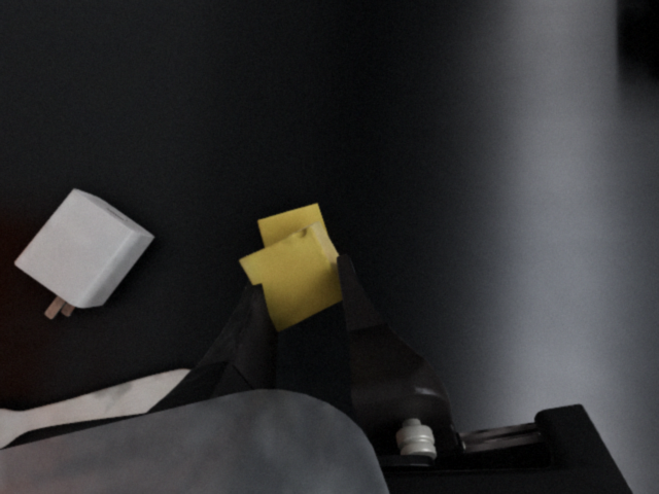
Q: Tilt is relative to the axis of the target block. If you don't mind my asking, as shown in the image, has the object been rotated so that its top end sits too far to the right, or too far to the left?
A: Its top end sits 9° too far to the left.

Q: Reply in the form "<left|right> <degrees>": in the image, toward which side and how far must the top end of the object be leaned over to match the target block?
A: right 9

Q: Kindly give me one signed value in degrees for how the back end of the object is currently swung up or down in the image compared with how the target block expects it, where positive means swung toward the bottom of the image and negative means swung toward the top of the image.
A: +12°

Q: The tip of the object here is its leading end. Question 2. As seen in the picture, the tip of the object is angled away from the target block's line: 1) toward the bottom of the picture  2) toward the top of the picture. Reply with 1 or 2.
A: 2

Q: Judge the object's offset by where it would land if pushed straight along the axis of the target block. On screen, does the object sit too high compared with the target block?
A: No

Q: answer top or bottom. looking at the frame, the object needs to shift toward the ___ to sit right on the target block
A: top

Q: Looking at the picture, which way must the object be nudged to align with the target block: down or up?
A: Up

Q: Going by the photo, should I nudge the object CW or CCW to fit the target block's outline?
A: Nudge it 12° CW.

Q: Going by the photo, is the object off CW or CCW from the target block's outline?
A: It's off 12° CCW.

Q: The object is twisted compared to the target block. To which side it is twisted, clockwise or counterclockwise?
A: Counterclockwise

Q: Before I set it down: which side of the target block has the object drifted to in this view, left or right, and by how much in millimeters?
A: Right, 6.0 millimeters

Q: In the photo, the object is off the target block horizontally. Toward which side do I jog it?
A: The left side

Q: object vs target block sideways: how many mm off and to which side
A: 6.0 mm, right

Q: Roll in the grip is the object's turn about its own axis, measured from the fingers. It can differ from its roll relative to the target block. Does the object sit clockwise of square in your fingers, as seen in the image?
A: No
